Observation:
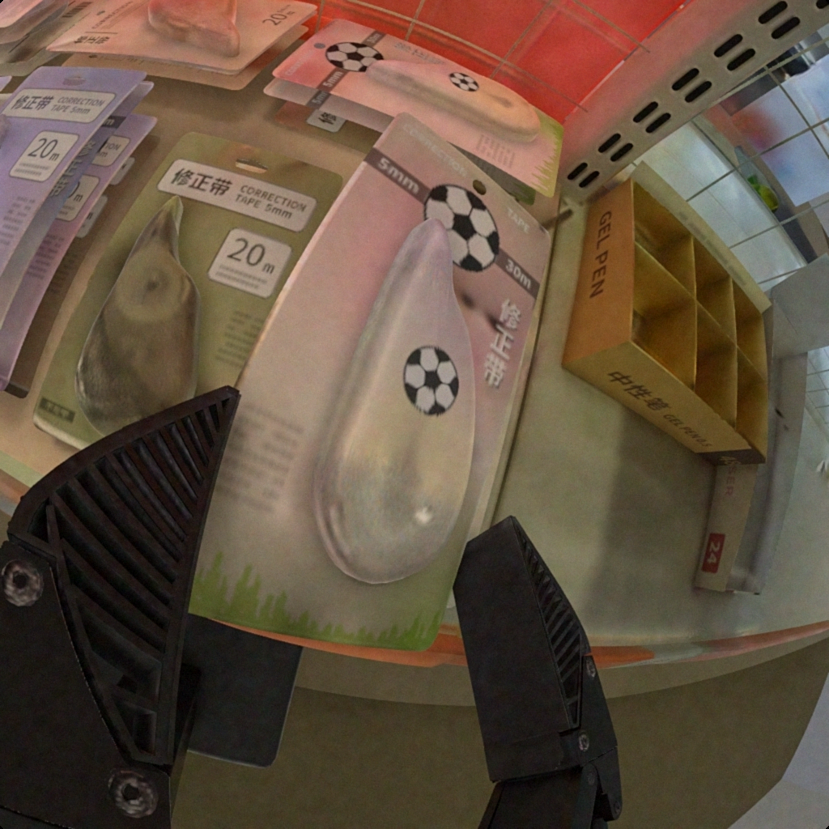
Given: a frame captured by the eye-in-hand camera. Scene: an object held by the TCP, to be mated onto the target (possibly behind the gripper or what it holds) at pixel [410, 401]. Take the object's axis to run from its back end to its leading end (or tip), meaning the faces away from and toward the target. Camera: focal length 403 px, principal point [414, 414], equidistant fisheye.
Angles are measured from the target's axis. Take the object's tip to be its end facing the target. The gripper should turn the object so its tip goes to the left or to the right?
So the tip goes to the right.
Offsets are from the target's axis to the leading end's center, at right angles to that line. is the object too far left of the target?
yes
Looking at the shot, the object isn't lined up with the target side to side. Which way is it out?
Left
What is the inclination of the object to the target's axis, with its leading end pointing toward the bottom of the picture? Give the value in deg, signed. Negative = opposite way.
-3
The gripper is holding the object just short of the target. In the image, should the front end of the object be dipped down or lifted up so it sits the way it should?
down
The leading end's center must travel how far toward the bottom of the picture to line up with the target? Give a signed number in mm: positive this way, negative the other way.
6.0
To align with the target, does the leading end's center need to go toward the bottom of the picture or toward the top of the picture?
Down
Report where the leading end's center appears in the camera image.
[413, 351]
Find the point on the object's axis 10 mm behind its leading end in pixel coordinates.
[436, 344]
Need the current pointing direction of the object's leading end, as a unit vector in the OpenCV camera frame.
[-0.58, 0.05, 0.81]
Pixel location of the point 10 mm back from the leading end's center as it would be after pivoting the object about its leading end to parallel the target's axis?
[426, 341]
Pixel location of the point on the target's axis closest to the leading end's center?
[463, 376]
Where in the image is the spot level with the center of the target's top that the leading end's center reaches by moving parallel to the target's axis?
[374, 384]
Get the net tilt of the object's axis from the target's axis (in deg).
17°
